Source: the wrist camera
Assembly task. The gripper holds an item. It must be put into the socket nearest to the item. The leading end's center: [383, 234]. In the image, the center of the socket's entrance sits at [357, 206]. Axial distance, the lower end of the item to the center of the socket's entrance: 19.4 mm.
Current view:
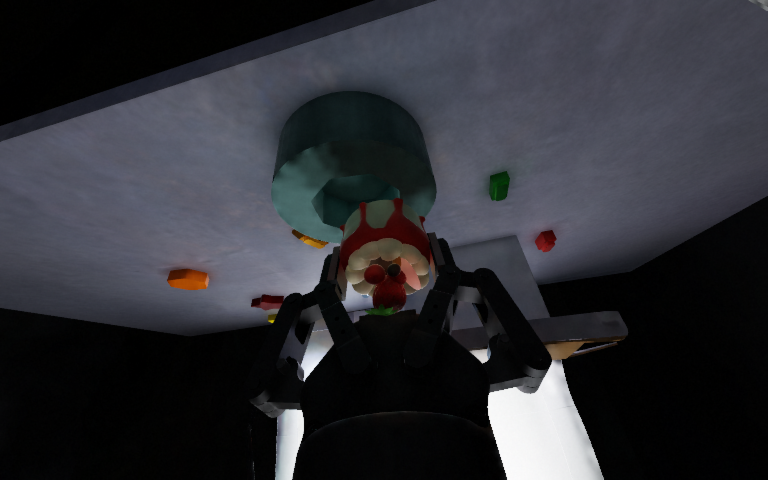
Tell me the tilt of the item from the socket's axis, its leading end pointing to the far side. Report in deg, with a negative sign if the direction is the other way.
18

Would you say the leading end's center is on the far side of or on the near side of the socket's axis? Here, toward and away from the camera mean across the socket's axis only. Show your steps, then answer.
Leading end at [383, 234], socket at [357, 206]
Gap along the axis ≈ 19.4 mm
Pushed straight in, it lands at [380, 214]
Its miss has a component of 9.5 px to the far side
Scale that way ≈ 0.73 px/mm
Offset = 9.5 / 0.73 = 13.0 mm
Answer: far side

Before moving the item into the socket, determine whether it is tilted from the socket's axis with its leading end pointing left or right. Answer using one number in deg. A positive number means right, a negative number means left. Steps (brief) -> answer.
Leading end at [383, 234]
50 mm back along its center line: [387, 283]
If it were straight, that would be at [389, 294]
The difference has a component of 2.4 px left
At about 1.47 px/mm, that's 2.4 / 1.47 = 1.6 mm
Its rear end leans asin(1.6 / 50) = 2° that way, so its leading end points right
Answer: 2
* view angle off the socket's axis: 53 degrees
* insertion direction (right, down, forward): [-0.10, -0.87, 0.49]
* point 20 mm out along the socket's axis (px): [358, 228]
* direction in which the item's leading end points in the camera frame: [-0.06, -0.67, 0.74]
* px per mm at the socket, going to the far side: 0.8
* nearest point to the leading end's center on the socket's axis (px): [358, 227]
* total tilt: 18 degrees
